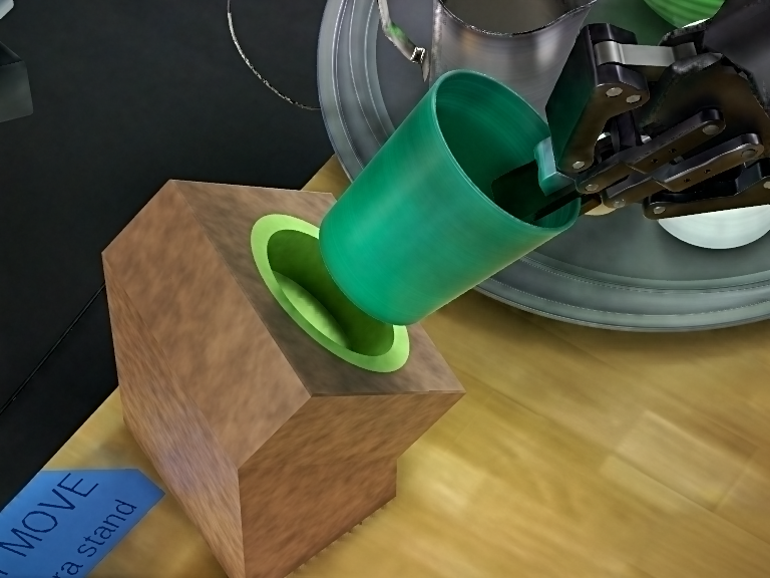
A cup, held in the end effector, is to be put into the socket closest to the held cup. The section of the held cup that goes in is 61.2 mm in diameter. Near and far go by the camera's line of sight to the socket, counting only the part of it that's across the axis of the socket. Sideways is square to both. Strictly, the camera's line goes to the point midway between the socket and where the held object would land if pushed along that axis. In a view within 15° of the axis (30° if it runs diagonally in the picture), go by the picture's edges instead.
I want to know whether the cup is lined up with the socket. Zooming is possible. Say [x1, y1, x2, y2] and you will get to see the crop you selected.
[150, 40, 580, 470]
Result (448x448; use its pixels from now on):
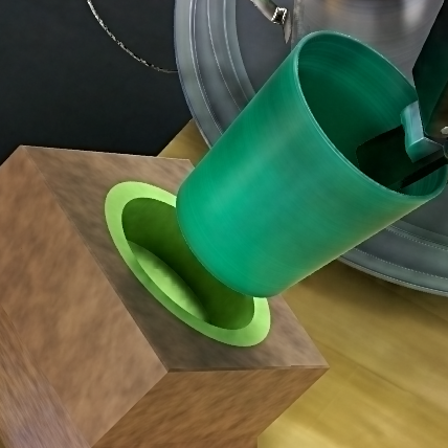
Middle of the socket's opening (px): (188, 262)
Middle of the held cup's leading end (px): (230, 238)
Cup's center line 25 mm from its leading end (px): (272, 202)
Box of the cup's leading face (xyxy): [173, 178, 286, 299]
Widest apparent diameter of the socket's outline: 172 px
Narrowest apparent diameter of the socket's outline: 75 px
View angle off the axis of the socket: 64°
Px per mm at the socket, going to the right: 2.6
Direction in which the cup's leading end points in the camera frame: [-0.63, 0.55, 0.55]
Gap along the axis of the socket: 21.2 mm
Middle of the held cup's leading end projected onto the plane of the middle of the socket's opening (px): (195, 274)
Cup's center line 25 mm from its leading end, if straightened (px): (273, 196)

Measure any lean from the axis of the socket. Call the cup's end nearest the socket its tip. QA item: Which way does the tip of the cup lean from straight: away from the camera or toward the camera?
The tip leans 9° away from the camera.

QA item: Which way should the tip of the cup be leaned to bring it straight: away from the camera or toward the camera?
The tip should be leaned 9° toward the camera.

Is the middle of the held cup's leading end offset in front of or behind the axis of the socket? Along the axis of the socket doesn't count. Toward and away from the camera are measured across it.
In front

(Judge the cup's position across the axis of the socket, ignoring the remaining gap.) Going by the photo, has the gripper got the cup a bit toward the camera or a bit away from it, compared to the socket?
A bit toward the camera, 3.0 mm.
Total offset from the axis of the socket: 5.7 mm
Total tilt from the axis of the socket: 9°
